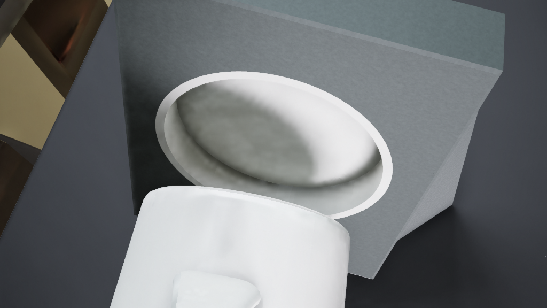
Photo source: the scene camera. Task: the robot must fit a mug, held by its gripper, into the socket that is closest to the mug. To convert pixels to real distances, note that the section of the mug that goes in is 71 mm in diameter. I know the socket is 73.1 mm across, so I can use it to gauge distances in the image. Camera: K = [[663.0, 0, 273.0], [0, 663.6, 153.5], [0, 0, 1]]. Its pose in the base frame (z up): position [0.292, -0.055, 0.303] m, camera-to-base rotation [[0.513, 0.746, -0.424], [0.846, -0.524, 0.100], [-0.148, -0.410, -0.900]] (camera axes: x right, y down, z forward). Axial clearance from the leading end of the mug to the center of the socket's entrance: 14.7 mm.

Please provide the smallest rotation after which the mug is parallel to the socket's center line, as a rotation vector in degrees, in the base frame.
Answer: [-13, -14, 0]
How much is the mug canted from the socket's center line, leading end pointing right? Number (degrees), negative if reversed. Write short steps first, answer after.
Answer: Leading end at (248, 215)
20 mm back along its center line: (236, 274)
If it were straight, that would be at (232, 268)
The difference has a component of 5.2 px right
At about 3.1 px/mm, that's 5.2 / 3.1 = 1.7 mm
Its tail end leans asin(1.7 / 20) = 5° that way, so its leading end points left
Answer: -5
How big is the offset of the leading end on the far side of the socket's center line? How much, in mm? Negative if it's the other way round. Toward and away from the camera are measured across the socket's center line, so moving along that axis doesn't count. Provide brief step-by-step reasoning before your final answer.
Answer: Leading end at (248, 215), socket at (271, 156)
Gap along the axis ≈ 14.7 mm
Pushed straight in, it lands at (258, 179)
Its miss has a component of 25.8 px to the far side
Scale that way ≈ 1.63 px/mm
Offset = 25.8 / 1.63 = 15.8 mm
Answer: 15.8
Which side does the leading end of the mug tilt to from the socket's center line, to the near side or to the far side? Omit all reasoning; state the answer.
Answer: Near side
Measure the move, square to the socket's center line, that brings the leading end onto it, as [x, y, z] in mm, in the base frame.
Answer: [1.7, 6.7, 14.4]
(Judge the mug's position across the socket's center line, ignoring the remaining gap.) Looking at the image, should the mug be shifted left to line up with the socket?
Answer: No
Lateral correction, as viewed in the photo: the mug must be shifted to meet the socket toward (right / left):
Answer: Right
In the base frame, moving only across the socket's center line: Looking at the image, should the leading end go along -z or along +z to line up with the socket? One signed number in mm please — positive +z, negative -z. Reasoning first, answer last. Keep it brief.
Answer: Move right ≈ 1.9 mm, along [0.70, 0.67, -0.26]
Move to the far side ≈ -15.9 mm, along [-0.02, -0.34, -0.94]
z: 1.9 × -0.26 + -15.9 × -0.94 = 14.5 mm
Answer: 14.5
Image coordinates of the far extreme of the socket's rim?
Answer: (255, 209)
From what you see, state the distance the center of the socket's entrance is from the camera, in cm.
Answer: 21.8 cm
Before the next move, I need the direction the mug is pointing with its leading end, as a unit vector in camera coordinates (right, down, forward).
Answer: [0.18, -0.94, 0.29]
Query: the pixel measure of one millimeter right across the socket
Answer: 3.0
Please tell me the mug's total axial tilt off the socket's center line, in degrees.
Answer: 18°
